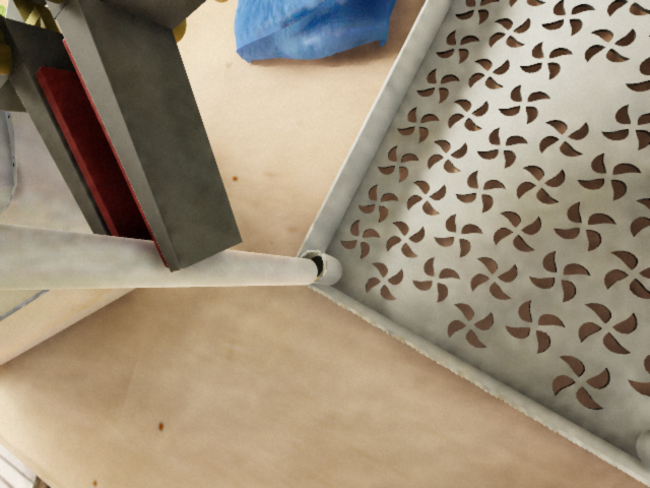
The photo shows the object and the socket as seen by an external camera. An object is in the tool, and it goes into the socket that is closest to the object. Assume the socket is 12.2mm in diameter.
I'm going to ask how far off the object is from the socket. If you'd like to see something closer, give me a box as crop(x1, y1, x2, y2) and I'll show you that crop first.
crop(260, 220, 370, 330)
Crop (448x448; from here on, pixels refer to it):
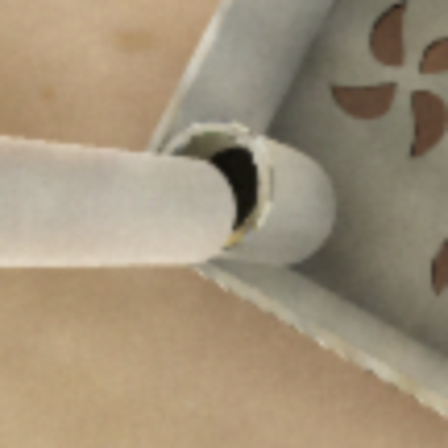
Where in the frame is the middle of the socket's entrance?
(209, 185)
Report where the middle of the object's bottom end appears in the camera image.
(191, 211)
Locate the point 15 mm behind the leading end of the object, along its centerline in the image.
(114, 207)
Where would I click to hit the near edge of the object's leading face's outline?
(234, 225)
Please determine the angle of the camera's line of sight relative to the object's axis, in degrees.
33
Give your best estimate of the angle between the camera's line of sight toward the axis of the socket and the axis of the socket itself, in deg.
24
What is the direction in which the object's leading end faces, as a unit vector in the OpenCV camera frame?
[0.49, 0.11, 0.86]
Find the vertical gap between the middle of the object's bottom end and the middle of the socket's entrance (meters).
0.0032
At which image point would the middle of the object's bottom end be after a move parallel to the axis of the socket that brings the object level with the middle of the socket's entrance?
(202, 214)
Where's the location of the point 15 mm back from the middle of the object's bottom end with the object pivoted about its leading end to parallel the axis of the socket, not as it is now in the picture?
(133, 195)
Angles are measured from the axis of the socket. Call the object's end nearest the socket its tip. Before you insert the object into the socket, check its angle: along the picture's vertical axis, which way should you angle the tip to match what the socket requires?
Down
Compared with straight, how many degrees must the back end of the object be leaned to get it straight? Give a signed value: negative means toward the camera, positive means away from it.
-7°
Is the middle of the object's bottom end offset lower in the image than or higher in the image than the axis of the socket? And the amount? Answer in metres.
0.0035 m lower
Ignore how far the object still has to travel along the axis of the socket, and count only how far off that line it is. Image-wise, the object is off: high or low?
Low
